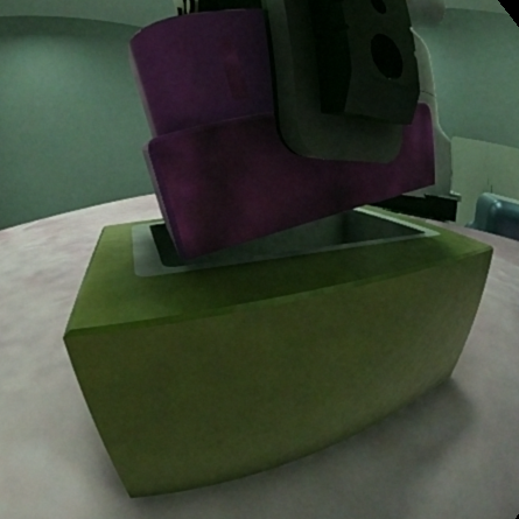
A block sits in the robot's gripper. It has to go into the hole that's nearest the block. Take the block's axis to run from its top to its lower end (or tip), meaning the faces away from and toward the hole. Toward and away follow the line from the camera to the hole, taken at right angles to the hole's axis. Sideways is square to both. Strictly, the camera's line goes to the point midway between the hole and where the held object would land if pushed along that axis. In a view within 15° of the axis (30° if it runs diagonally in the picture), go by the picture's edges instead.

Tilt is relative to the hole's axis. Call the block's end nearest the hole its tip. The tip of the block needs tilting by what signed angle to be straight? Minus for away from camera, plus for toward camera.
+9°

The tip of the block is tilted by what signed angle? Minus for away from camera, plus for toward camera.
-9°

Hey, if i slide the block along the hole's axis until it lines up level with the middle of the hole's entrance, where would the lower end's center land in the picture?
(303, 228)

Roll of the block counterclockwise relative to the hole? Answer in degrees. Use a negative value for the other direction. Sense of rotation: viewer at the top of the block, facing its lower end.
-1

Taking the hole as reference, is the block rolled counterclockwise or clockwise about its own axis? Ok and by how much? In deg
1° clockwise

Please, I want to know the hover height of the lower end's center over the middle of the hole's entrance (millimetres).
7.7

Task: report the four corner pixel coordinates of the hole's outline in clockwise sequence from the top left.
(148, 225), (346, 207), (428, 232), (163, 268)

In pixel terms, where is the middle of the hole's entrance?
(292, 225)

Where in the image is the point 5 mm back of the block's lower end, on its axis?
(301, 173)

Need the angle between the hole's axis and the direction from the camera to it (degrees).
77

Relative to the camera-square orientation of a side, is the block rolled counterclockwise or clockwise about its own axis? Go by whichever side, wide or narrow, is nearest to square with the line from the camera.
counterclockwise

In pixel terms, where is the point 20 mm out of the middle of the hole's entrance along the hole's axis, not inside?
(291, 141)

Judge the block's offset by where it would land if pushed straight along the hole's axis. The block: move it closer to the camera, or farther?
Farther

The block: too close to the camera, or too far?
Too close

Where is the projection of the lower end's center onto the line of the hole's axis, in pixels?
(292, 193)

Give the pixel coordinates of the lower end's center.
(304, 195)
